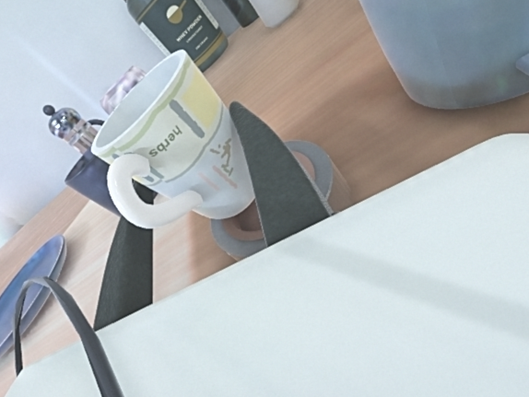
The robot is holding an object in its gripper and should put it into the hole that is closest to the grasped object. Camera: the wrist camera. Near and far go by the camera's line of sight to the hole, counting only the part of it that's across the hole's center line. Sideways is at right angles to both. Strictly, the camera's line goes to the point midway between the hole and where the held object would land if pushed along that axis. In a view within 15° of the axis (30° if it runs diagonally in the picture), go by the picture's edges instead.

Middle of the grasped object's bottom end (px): (233, 189)
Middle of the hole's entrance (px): (262, 192)
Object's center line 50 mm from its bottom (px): (184, 144)
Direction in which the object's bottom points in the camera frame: [0.64, 0.57, 0.51]
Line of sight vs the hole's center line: 52 deg
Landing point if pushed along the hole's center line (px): (237, 193)
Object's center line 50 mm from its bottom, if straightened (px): (184, 142)
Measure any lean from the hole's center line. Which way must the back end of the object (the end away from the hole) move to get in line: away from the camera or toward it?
Away from the camera
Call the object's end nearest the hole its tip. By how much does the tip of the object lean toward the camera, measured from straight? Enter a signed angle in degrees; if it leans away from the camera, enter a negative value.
-4°
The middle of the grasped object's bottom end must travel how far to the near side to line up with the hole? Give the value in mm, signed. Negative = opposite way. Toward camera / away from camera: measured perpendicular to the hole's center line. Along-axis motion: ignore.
+19.2
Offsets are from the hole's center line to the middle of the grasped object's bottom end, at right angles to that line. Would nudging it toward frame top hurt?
No
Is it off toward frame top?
No
